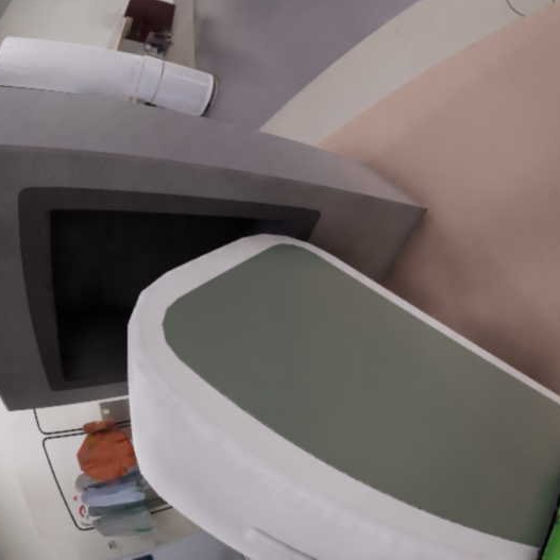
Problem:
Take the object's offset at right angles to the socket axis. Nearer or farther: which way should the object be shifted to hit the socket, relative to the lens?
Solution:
Nearer
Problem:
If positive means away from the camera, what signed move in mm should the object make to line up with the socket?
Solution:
-2.1 mm
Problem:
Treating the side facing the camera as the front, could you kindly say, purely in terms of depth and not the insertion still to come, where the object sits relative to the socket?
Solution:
Behind it
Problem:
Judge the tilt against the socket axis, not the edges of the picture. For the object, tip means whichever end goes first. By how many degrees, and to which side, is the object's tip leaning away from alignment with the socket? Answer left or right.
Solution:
25 degrees, left
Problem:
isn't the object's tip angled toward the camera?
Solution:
yes
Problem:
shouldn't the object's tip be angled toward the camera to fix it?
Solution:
no
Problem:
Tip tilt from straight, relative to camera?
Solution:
11° toward the camera.
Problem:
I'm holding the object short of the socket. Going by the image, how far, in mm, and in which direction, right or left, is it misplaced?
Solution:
1.7 mm, right
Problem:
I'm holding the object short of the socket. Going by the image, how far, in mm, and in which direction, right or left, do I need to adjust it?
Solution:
1.7 mm, left
